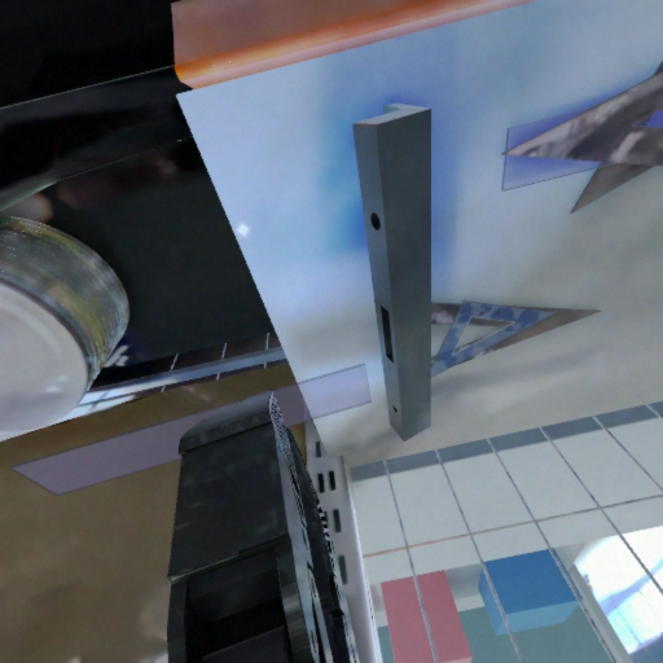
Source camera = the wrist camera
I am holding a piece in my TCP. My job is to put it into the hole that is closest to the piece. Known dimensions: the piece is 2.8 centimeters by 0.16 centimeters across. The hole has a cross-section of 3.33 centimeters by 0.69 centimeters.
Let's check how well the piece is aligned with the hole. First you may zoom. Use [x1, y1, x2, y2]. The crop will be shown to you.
[310, 290, 500, 480]
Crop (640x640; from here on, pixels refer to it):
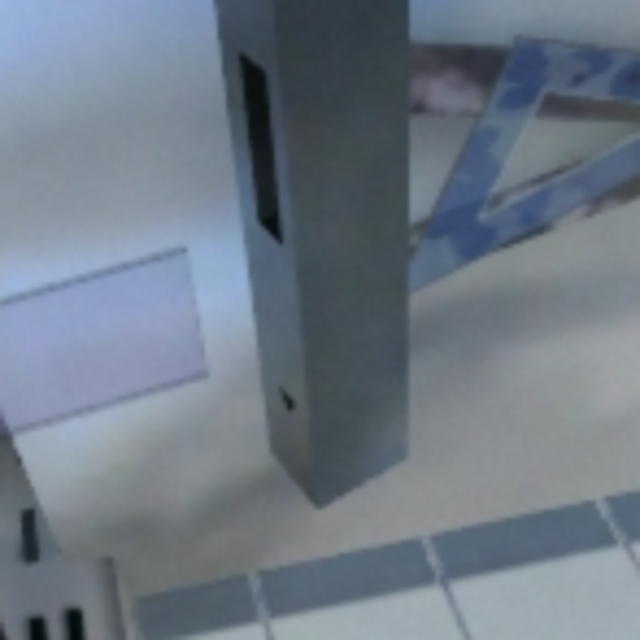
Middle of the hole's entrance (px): [261, 152]
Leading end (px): [197, 315]
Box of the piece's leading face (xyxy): [184, 244, 208, 379]
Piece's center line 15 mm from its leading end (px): [96, 344]
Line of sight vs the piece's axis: 83.7 degrees
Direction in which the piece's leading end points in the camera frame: [0.96, -0.27, 0.05]
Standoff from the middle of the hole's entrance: 19 mm
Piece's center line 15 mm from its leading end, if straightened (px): [105, 362]

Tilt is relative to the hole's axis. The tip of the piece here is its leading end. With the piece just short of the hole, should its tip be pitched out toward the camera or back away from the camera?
Back away from the camera

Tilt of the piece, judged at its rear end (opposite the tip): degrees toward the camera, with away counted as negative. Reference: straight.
-10.0°

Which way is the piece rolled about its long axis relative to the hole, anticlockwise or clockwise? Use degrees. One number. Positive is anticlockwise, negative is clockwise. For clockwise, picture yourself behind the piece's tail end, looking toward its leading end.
-2.0

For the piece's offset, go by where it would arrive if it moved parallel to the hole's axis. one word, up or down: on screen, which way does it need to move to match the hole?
up

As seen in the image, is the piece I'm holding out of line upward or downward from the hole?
downward

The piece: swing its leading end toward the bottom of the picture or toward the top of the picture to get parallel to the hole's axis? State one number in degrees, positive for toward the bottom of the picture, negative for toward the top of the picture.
-10.1

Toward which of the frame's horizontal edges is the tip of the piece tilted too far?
Toward the bottom edge
